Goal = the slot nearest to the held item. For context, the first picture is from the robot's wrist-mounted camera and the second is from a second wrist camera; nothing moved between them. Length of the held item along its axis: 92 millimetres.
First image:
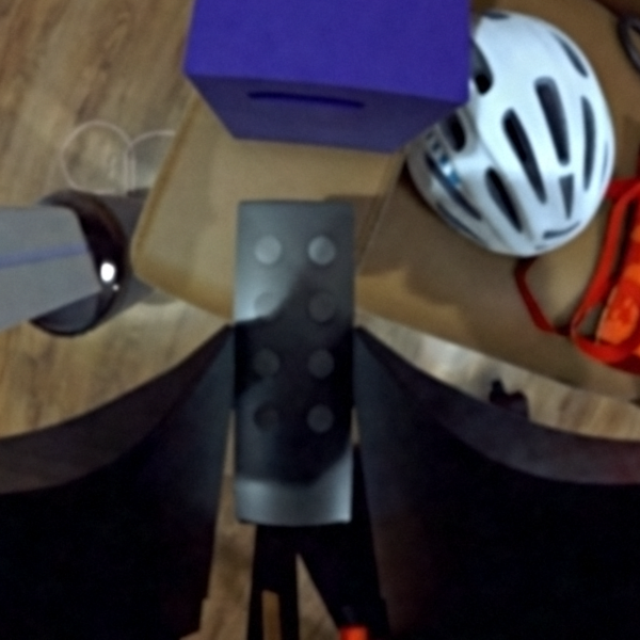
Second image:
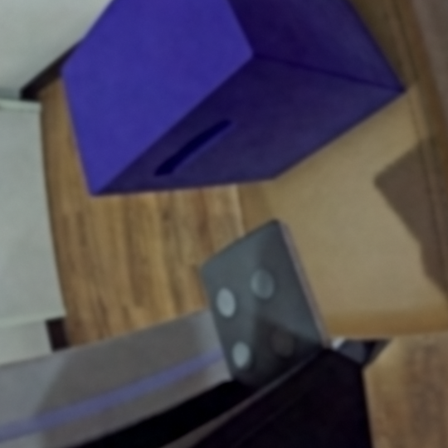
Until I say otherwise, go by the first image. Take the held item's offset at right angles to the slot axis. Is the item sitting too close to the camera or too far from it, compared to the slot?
Too far
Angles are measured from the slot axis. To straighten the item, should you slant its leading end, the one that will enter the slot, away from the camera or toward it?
toward
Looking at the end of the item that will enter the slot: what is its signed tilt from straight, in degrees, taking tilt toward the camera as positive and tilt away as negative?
-12°
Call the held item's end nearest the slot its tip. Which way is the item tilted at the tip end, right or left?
Left
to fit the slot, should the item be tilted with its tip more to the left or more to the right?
right
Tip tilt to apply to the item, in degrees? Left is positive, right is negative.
-4°
